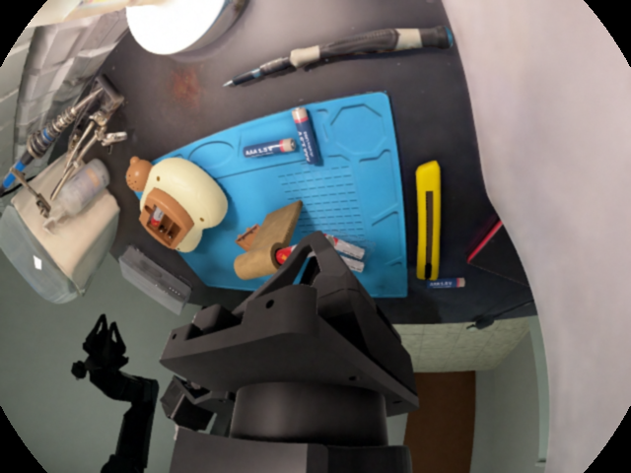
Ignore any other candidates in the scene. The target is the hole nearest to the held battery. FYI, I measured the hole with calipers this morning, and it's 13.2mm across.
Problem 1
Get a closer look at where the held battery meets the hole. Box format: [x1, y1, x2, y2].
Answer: [230, 200, 330, 300]
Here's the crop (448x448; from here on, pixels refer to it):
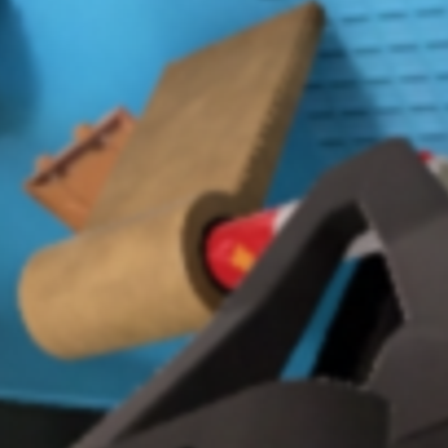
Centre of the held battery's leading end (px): (223, 258)
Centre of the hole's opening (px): (228, 256)
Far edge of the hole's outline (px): (253, 249)
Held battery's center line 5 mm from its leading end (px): (245, 252)
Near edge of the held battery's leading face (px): (202, 264)
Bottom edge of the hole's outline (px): (239, 295)
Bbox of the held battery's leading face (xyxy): [200, 227, 244, 290]
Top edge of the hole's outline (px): (217, 216)
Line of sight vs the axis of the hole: 49°
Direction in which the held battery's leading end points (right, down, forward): [-0.81, 0.26, 0.53]
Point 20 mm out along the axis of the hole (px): (324, 229)
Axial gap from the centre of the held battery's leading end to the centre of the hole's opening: 0 mm
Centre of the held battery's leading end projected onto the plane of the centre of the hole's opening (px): (222, 259)
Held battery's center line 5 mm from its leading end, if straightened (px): (245, 252)
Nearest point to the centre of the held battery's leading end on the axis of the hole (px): (229, 255)
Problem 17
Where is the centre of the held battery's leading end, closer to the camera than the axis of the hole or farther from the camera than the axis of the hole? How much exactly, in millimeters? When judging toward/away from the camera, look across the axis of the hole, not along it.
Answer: Closer, 2 mm
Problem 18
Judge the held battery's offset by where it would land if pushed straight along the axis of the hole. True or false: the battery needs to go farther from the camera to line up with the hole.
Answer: True
